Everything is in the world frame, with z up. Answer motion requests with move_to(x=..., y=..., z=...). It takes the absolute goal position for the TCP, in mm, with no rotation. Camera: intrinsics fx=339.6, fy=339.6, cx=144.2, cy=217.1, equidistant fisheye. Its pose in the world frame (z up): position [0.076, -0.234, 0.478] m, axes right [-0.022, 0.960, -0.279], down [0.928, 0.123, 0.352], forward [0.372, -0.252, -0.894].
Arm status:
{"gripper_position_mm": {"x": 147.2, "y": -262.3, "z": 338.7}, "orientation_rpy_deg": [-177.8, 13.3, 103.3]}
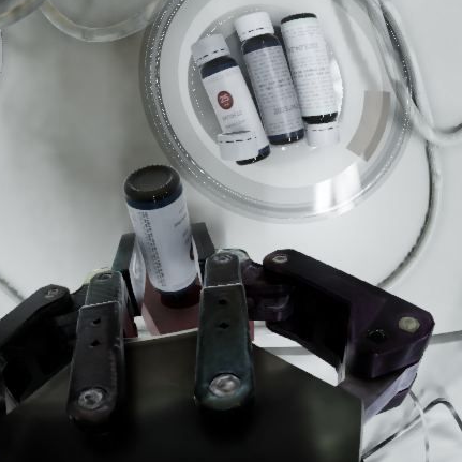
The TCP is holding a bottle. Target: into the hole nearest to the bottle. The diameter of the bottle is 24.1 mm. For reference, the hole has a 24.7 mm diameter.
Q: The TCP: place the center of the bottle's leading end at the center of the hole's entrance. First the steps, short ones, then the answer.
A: Now at {"x": 147.2, "y": -262.3, "z": 338.7}
Move by {"x": 4.1, "y": 3.3, "z": -1.2}
x: 147.2 + 4.1 = 151.3
y: -262.3 + 3.3 = -259.0
z: 338.7 - 1.2 = 337.5
Answer: move_to(x=151.3, y=-259.0, z=337.5)
